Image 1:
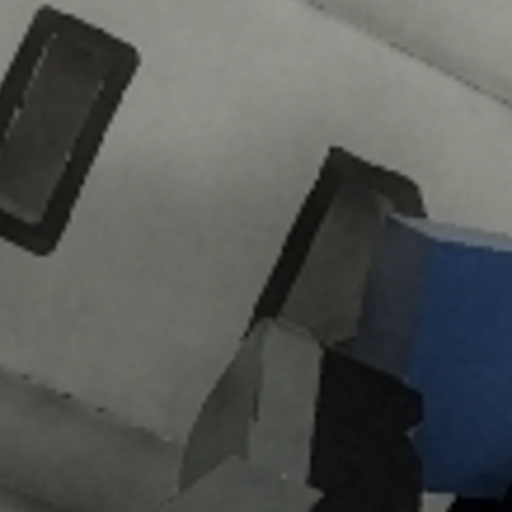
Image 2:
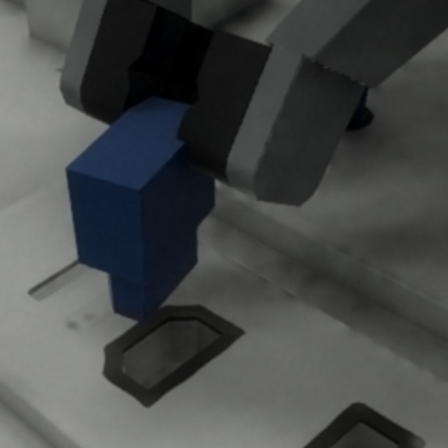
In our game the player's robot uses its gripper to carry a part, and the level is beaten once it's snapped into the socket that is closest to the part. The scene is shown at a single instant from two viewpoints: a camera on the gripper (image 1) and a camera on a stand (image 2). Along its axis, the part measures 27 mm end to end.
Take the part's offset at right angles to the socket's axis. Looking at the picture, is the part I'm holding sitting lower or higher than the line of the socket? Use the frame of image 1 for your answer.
lower
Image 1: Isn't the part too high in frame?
No
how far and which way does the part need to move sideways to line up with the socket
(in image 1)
3.2 mm left
